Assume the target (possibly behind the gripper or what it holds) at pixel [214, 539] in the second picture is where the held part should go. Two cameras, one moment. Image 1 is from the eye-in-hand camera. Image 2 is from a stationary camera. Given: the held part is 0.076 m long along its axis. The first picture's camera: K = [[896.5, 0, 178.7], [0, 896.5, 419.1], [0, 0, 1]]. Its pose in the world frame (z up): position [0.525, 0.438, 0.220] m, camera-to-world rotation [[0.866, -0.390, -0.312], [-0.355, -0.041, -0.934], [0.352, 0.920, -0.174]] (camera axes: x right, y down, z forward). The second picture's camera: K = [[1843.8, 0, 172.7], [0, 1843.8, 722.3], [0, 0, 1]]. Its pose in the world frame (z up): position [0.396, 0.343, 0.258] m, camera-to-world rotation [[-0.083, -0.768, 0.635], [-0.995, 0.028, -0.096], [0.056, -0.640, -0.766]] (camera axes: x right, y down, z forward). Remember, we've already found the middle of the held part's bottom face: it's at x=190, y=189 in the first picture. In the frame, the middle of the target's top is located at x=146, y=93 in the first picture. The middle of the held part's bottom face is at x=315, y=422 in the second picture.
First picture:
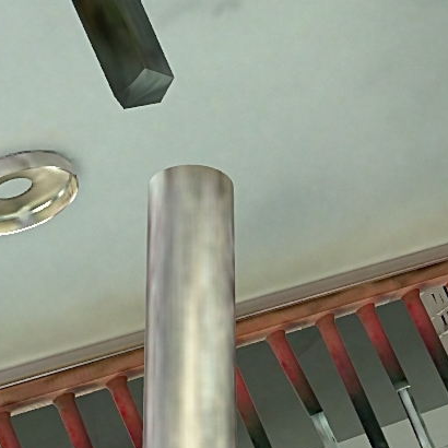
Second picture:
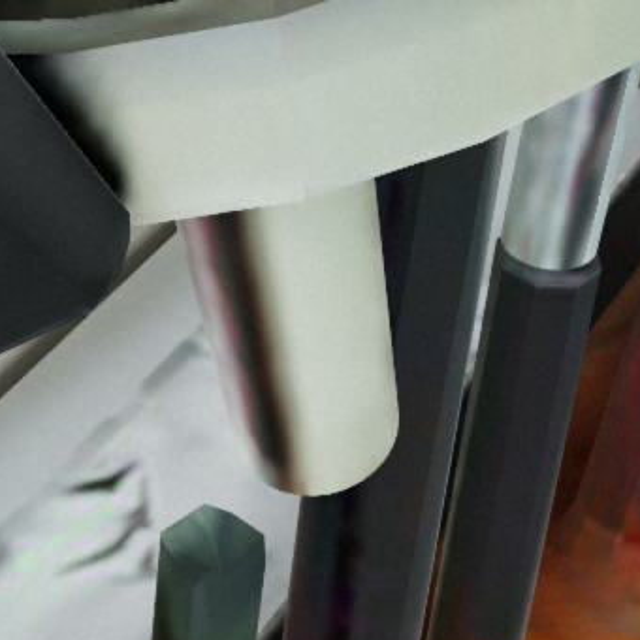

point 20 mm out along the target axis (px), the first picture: x=197, y=220
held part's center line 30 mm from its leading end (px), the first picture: x=190, y=385
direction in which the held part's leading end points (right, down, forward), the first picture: [0.01, -0.95, 0.30]
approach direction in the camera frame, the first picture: [-0.35, -0.92, 0.17]
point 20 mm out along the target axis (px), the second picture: x=234, y=338
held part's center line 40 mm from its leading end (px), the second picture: x=245, y=42
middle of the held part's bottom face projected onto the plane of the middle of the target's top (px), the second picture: x=296, y=544
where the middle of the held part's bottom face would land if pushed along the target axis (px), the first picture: x=159, y=112
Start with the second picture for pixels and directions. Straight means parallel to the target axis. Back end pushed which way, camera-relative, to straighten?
Away from the camera.
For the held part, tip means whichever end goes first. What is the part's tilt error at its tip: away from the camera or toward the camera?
The tip is off by 19° away from the camera.
